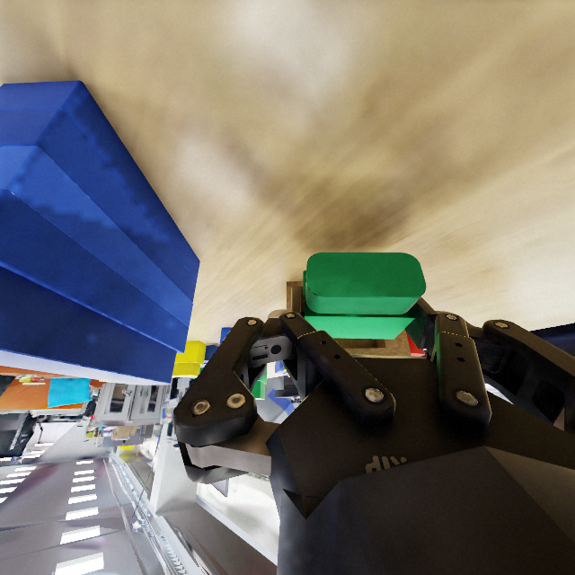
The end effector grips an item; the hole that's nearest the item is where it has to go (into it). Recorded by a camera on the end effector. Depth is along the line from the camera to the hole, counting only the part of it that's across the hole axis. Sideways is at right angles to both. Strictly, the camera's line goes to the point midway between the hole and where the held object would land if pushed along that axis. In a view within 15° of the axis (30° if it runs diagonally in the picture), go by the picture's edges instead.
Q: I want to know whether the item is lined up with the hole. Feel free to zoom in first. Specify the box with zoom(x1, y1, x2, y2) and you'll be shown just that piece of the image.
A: zoom(270, 250, 430, 410)
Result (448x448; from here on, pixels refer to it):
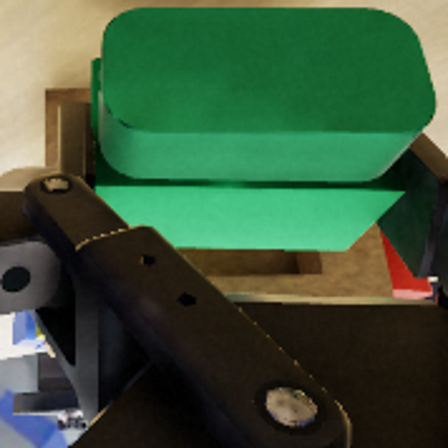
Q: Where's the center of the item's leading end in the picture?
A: (211, 189)
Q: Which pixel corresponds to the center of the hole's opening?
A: (207, 222)
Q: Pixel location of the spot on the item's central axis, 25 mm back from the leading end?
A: (229, 146)
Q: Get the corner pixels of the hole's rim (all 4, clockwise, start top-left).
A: (100, 174), (305, 170), (323, 275), (104, 277)
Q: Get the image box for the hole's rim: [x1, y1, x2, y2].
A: [100, 170, 323, 277]
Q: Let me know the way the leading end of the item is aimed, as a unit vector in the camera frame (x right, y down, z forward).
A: [0.04, 0.50, 0.87]
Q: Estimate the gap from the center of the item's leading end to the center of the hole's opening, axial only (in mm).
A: 38.7
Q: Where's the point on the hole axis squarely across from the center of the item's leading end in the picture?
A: (228, 179)
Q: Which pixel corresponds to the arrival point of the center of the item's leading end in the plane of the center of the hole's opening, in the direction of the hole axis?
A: (193, 231)
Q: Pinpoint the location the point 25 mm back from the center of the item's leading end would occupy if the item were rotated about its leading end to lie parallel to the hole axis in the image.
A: (228, 152)
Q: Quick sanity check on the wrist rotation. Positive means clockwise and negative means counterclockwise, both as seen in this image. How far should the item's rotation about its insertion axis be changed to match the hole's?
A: -2°
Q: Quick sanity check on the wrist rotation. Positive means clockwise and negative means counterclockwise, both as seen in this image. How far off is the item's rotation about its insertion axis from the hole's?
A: 2°
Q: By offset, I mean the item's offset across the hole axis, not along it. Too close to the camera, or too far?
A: Too close.
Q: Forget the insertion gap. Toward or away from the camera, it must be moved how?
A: Away from the camera
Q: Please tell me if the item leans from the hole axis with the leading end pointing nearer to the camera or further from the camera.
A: nearer
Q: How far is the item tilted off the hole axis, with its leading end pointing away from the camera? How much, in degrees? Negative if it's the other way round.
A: -4
